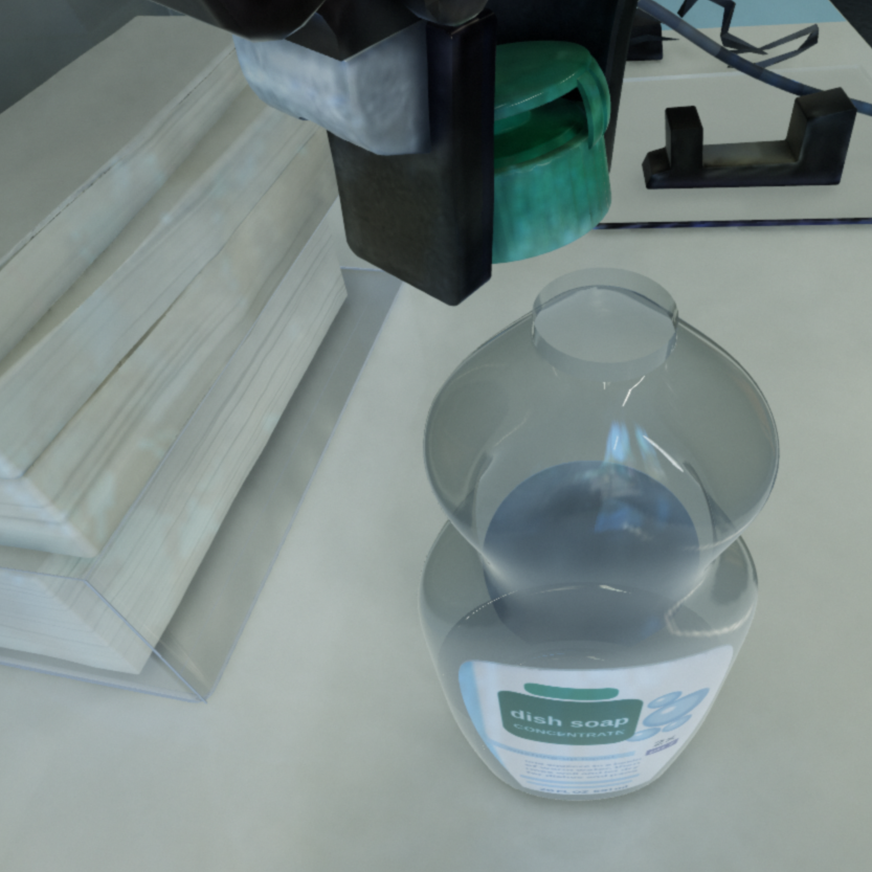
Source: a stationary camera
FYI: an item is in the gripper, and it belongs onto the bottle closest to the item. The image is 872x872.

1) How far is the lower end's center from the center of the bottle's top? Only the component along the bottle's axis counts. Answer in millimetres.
18.9 mm

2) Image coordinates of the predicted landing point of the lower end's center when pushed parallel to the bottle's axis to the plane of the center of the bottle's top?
(518, 307)

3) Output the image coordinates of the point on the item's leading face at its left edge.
(421, 228)

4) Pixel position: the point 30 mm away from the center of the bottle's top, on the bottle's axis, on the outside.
(614, 165)

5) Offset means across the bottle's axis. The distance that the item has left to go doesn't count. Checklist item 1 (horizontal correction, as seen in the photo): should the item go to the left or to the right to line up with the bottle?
Right

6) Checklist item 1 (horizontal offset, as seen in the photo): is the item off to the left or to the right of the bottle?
Left

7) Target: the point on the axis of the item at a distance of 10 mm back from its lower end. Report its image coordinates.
(500, 151)

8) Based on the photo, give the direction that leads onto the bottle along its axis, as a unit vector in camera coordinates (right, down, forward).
[0.07, 0.70, 0.71]

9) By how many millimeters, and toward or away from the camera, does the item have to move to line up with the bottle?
5.9 mm toward the camera.

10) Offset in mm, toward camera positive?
-5.9 mm

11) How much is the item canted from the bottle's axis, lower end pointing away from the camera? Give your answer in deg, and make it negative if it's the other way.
-6

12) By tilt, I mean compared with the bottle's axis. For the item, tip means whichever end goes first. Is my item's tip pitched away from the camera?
No.

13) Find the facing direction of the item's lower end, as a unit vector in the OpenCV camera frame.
[0.21, 0.77, 0.61]

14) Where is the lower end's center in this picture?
(514, 213)

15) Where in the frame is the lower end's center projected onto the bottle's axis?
(609, 235)

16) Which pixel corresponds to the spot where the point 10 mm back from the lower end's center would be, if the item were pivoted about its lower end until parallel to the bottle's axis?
(511, 153)

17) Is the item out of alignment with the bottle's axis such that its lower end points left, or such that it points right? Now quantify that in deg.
9° right

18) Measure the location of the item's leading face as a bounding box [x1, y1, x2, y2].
[421, 171, 611, 265]

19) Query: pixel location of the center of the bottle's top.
(603, 331)
